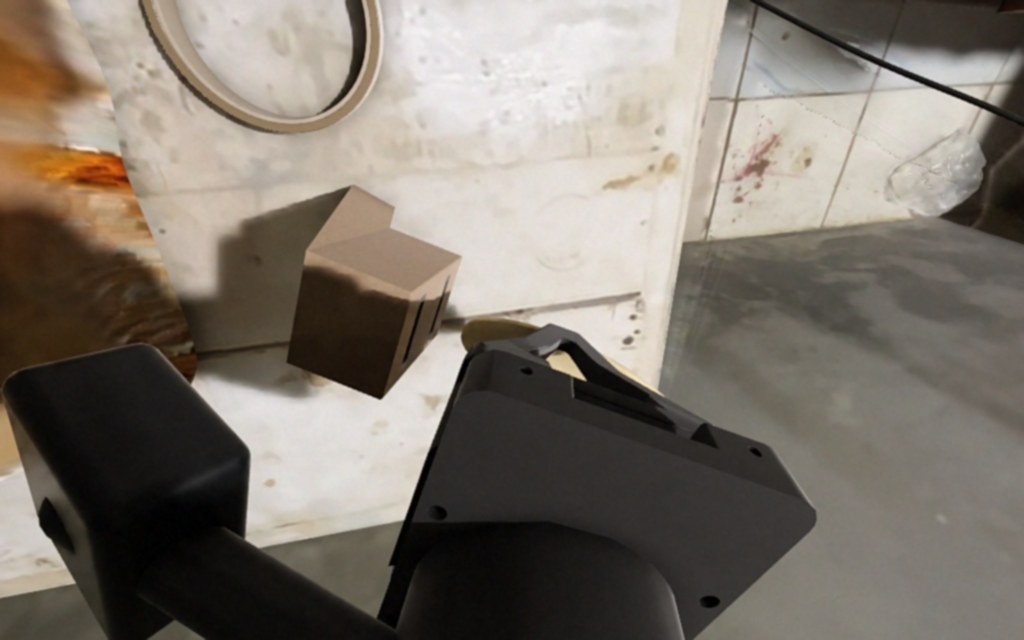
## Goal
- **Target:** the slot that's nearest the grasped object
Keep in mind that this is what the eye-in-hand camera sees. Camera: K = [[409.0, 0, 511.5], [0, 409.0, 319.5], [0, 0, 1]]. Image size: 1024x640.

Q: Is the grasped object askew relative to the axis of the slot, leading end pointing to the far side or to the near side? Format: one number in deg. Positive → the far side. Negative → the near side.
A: 2.6
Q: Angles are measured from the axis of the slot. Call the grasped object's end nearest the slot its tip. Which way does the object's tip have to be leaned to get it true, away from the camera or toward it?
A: Toward
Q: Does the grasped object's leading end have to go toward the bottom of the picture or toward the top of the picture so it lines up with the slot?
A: Down
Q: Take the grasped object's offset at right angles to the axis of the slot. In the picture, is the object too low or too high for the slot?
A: It's too high in the picture.
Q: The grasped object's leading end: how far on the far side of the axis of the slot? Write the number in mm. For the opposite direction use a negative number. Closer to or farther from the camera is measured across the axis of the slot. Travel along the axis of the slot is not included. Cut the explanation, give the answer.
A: 5.3
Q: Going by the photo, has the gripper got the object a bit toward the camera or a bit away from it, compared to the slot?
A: A bit away from the camera, 5.3 mm.
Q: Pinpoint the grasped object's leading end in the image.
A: x=463, y=330
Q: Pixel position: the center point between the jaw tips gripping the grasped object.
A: x=548, y=362
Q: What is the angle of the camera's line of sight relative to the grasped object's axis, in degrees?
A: 81.2 deg
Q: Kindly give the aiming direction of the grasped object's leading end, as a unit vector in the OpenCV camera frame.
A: [-0.91, -0.41, 0.05]
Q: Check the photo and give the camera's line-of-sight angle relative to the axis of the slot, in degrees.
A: 77.7 deg
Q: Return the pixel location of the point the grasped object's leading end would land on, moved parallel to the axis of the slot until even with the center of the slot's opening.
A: x=423, y=314
